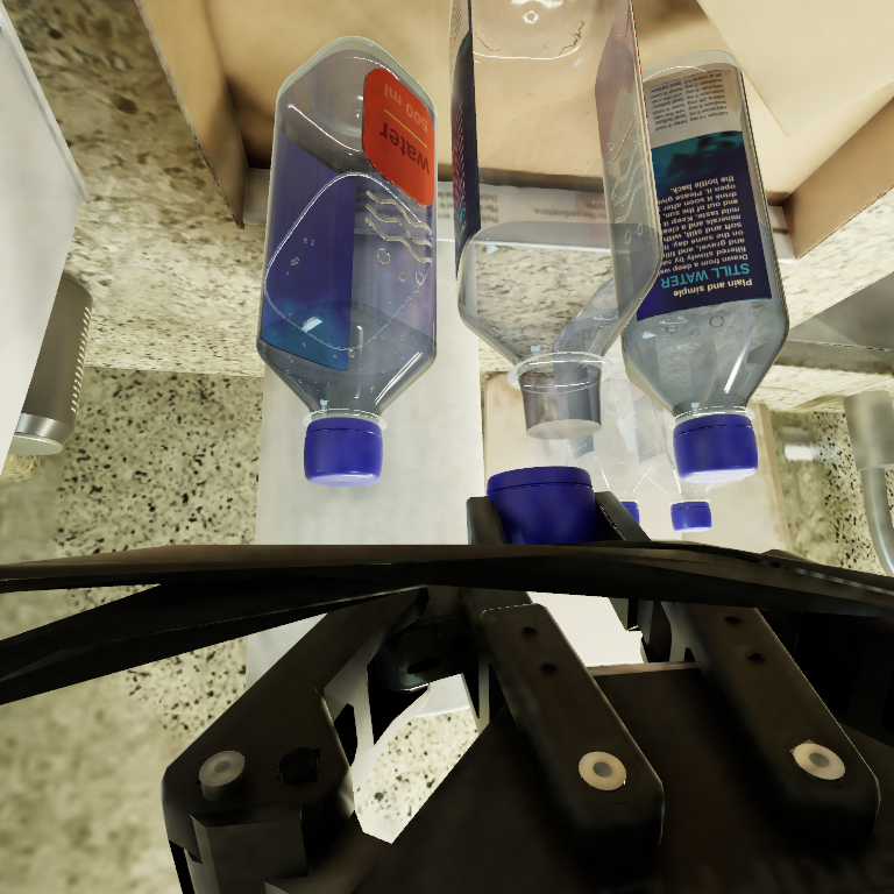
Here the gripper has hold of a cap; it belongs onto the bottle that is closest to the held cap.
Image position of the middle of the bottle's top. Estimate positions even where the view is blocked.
(563, 430)

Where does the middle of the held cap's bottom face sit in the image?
(537, 476)

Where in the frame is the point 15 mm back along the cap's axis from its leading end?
(542, 528)

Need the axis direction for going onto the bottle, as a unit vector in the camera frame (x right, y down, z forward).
[-0.02, -0.97, 0.25]

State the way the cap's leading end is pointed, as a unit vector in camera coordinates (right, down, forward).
[-0.05, -0.97, 0.24]

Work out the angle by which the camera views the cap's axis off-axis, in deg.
80 degrees

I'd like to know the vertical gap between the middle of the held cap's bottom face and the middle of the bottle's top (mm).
16.5 mm

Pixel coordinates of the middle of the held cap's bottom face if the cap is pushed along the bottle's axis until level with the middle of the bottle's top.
(534, 421)

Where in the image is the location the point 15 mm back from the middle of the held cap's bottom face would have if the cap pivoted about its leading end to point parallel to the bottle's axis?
(540, 528)

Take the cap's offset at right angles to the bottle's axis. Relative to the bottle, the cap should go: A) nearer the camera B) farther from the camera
B

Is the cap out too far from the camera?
No

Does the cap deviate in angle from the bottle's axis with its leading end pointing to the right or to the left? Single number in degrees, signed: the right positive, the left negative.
-1
